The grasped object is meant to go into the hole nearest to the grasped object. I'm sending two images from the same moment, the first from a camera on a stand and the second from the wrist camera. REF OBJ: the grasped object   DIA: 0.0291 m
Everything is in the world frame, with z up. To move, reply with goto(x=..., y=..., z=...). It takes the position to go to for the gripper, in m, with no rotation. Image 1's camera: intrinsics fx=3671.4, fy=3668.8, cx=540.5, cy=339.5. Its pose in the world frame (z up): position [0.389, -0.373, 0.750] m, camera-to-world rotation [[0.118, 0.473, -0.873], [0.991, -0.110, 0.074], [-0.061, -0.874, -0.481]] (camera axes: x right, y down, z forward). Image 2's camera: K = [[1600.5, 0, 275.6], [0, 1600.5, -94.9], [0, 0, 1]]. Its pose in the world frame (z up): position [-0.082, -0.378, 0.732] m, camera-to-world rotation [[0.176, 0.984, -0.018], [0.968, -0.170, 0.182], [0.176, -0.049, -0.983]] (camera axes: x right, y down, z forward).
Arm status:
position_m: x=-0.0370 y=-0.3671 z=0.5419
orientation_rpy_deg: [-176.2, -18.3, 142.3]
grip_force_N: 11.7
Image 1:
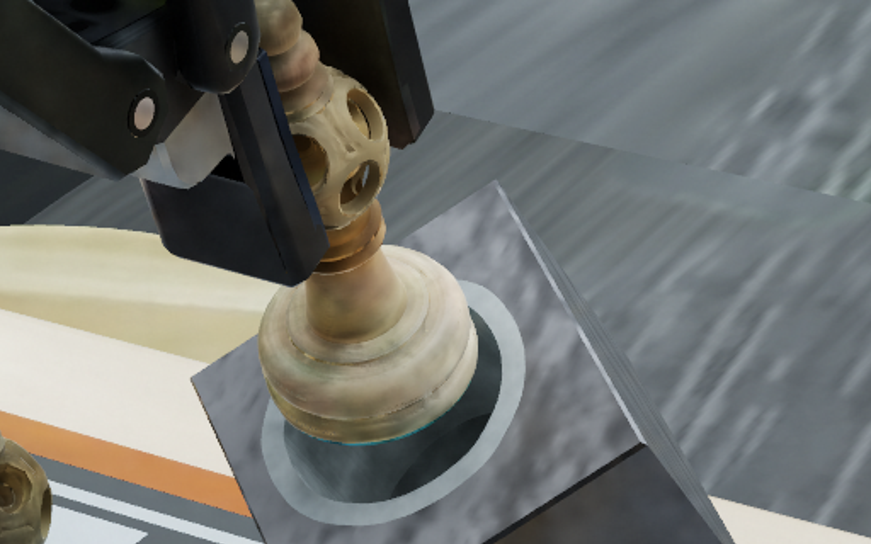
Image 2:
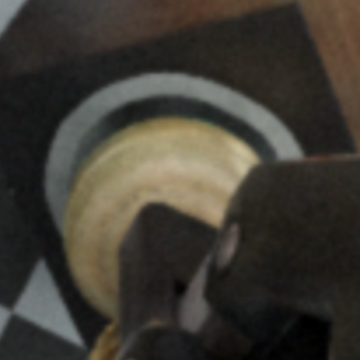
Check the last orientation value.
[-176.2, -18.3, 142.3]
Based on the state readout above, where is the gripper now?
x=-0.0370 y=-0.3671 z=0.5419
